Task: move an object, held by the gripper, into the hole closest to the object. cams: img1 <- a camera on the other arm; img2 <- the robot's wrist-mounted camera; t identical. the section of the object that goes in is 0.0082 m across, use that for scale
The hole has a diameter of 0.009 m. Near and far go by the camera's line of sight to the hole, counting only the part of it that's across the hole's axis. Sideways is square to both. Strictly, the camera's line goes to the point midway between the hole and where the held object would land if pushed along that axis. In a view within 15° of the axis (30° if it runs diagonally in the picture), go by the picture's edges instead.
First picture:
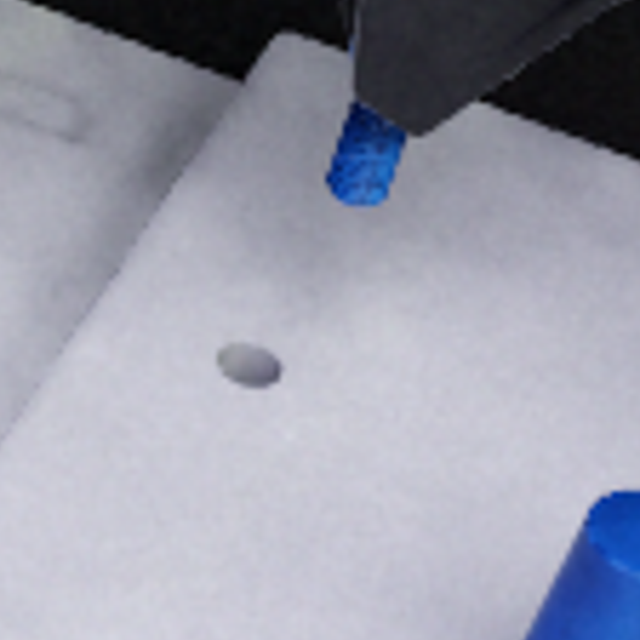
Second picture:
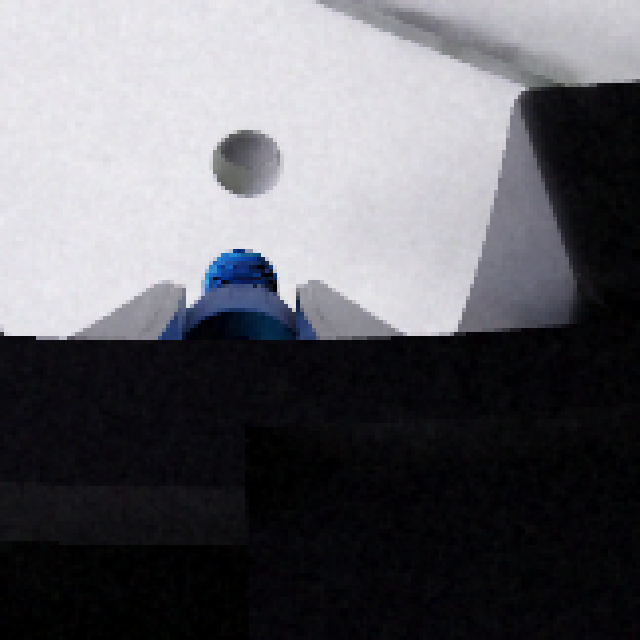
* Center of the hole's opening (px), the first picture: x=249, y=363
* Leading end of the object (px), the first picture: x=356, y=189
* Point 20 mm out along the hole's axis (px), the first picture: x=291, y=252
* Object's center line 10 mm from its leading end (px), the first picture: x=377, y=127
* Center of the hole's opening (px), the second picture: x=248, y=164
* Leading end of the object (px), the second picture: x=240, y=281
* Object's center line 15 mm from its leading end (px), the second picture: x=239, y=324
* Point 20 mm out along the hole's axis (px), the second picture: x=245, y=209
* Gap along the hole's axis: 32 mm
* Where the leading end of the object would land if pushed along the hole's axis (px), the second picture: x=245, y=200
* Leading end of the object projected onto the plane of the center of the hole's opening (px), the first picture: x=286, y=369
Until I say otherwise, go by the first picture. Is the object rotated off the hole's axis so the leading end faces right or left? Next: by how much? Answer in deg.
Right, 2°
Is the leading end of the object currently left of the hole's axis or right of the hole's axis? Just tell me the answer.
Right
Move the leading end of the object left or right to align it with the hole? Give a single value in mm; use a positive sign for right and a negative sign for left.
-5
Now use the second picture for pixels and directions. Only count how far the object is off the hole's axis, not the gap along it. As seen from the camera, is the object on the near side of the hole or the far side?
far
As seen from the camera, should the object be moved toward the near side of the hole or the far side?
near
